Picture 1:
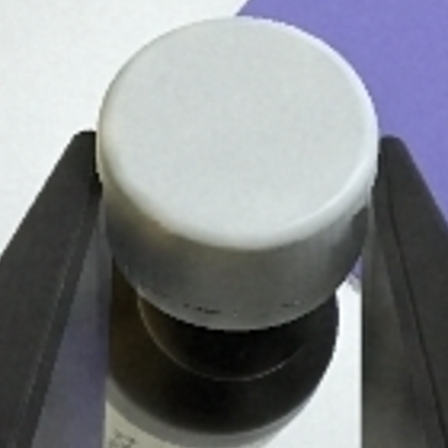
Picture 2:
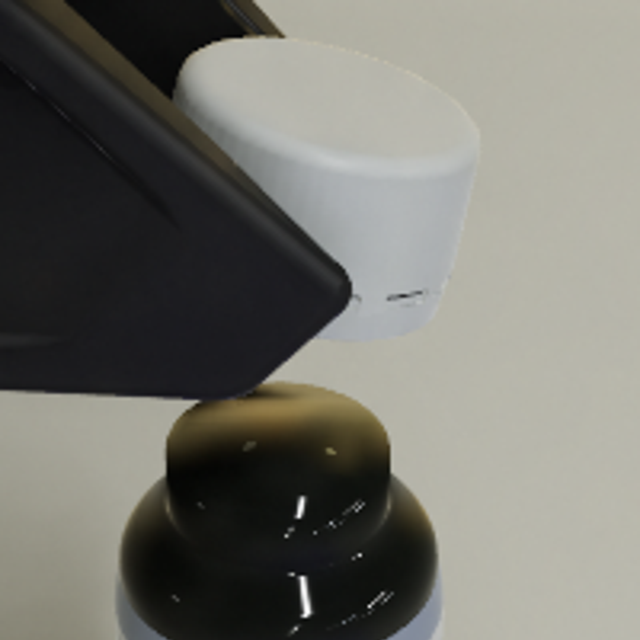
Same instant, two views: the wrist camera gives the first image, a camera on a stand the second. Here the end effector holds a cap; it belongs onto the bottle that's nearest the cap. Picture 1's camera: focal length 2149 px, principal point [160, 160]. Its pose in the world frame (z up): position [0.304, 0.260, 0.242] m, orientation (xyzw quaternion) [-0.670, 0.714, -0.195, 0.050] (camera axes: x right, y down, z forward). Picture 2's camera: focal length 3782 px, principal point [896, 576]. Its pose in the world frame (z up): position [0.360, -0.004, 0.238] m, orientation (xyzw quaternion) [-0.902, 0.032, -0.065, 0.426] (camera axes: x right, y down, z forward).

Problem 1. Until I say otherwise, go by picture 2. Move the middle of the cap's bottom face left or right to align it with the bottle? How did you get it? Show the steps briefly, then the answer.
Lower end at [292, 272], bottle at [277, 448]
Gap along the axis ≈ 13.2 mm
Pushed straight on, it lands at [293, 421]
Its miss has a component of 16.4 px right
Scale that way ≈ 14.01 px/mm
Offset = 16.4 / 14.01 = 1.2 mm
Final answer: Left
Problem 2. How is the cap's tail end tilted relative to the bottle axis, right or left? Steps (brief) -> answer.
Lower end at [292, 272]
10 mm back along its center line: [324, 143]
If it were straight, that would be at [290, 152]
The difference has a component of 33.8 px right
At about 14.66 px/mm, that's 33.8 / 14.66 = 2.3 mm
Its tail end leans asin(2.3 / 10) = 13° that way, so its lower end points left
Final answer: Right
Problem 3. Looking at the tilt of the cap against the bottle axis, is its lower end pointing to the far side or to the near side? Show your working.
If it were straight, the cap would be seen about 55° from end-on
It's seen about 66° from end-on
Its tail end leans 66 - 55 = 11° to the far side, so its lower end points to the near side
Final answer: Near side
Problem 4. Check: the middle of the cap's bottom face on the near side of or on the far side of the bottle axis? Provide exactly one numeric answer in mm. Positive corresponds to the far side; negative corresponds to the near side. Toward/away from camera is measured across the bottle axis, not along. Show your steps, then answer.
Picture 2: lower end at [292, 272], bottle at [277, 448]
Picture 1: lower end at [235, 216], bottle at [238, 277]
Let g be the gap along the axis, d the offset away from picture 2's camera, and s the offset to the right in picture 2
s ≈ 1.2 mm
In picture 2 it looks 12.4 mm out along the axis: 0.79 g + 0.61 d = 12.4
In picture 1 it looks 3.7 mm out along the axis: 0.37 g - 0.63 d + 0.68 s = 3.7
Solving: g = 13.2 mm, d = 3.2 mm
Final answer: 3.2
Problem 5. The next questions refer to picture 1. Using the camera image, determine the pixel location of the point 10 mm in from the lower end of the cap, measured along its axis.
[236, 149]
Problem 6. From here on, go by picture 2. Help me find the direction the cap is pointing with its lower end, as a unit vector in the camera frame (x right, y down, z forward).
[-0.29, 0.85, 0.43]
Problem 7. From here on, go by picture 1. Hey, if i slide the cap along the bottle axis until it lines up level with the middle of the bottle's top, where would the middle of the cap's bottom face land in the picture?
[200, 266]
